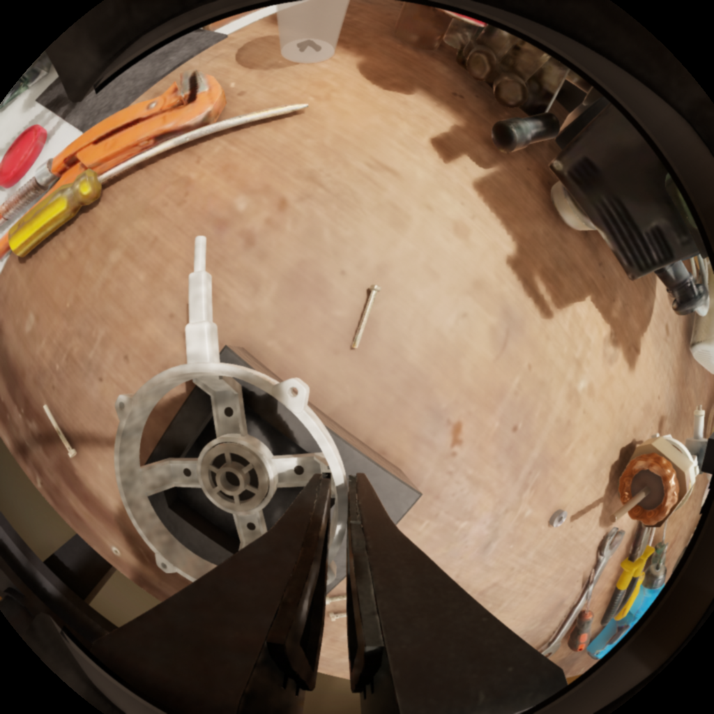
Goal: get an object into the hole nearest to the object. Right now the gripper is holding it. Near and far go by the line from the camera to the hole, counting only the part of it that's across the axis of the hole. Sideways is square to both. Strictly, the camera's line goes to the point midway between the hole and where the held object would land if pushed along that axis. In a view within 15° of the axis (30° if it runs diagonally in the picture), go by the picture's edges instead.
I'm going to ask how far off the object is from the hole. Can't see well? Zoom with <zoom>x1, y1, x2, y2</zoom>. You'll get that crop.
<zoom>60, 140, 500, 580</zoom>
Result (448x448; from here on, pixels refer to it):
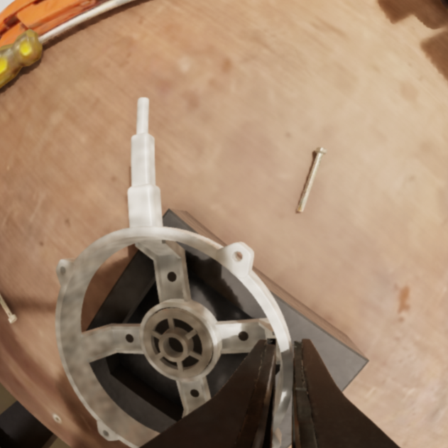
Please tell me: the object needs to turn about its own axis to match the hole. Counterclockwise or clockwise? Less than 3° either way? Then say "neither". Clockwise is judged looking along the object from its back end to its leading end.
neither
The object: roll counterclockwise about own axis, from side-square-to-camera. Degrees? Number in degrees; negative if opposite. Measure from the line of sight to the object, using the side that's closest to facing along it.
7.4
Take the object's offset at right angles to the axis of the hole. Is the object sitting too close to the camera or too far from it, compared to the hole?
Too close
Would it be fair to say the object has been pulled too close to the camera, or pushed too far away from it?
pulled
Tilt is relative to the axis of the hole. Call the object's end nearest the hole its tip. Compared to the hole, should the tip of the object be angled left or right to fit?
Left.
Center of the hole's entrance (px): [190, 361]
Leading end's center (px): [184, 336]
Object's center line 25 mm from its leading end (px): [159, 360]
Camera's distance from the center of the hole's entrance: 14.3 cm
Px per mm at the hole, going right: 2.3
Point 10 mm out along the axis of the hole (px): [185, 371]
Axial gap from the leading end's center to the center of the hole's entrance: 7.6 mm
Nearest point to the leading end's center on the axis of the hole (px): [186, 368]
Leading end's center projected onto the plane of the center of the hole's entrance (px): [187, 330]
